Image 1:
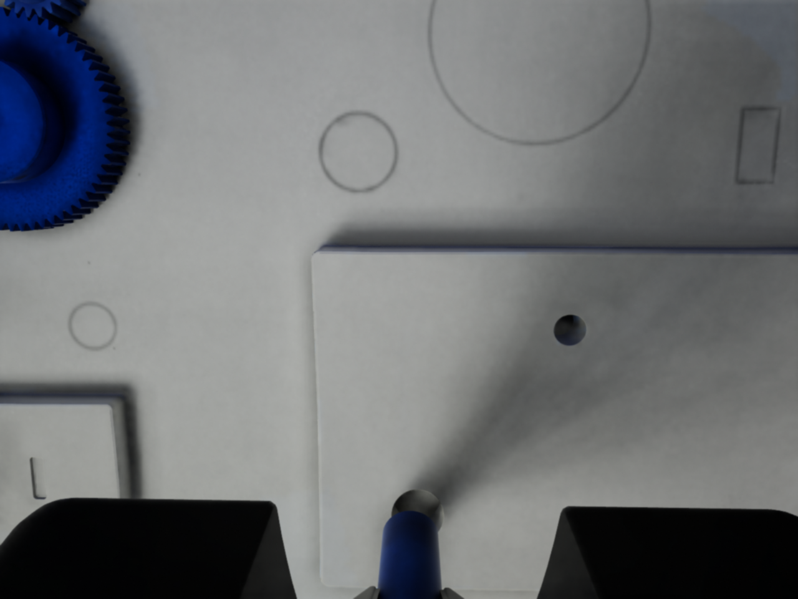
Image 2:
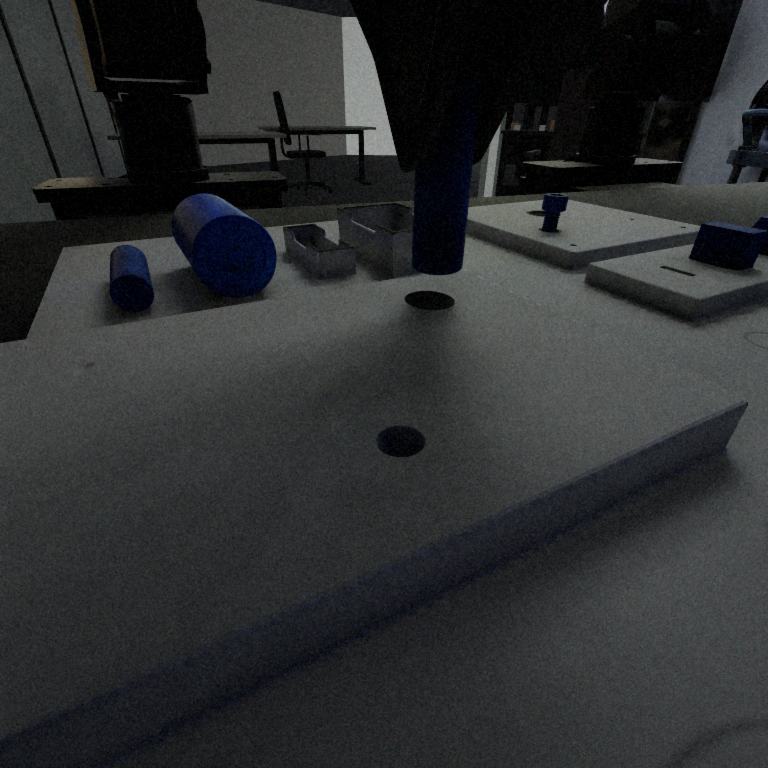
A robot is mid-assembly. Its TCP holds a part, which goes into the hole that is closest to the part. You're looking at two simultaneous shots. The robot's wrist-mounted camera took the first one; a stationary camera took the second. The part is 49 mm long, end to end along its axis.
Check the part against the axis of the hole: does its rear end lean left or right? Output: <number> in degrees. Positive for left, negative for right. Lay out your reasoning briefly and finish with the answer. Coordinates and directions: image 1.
Leading end at x=410, y=534
20 mm back along its center line: x=409, y=577
If it were straight, that would be at x=409, y=577
The difference has a component of 0.4 px right
At about 3.9 px/mm, that's 0.4 / 3.9 = 0.1 mm
Its rear end leans asin(0.1 / 20) = 0° that way
So: 0
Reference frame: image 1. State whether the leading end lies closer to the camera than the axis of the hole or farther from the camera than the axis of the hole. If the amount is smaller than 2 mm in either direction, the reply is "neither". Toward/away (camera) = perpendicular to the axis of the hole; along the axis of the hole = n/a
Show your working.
Image 1: leading end at x=410, y=534, hole at x=416, y=515
Image 2: leading end at x=436, y=267, hole at x=430, y=299
Let g be the gap along the axis, d the offset away from image 1's camera, and s the offset to the right in image 1
s ≈ -1.8 mm
In image 1 it looks 5.2 mm out along the axis: 0.49 g + 0.87 d + 0.01 s = 5.2
In image 2 it looks 10.0 mm out along the axis: 0.93 g + 0.3 d - 0.2 s = 10.0
Solving: g = 10.3 mm, d = 0.2 mm
So: neither
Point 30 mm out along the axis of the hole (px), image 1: x=416, y=576
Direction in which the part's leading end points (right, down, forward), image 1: [0.02, -0.16, 0.99]
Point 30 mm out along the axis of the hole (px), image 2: x=436, y=201
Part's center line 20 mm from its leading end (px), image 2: x=441, y=200
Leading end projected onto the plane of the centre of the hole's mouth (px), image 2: x=434, y=298
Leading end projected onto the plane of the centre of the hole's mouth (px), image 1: x=410, y=516
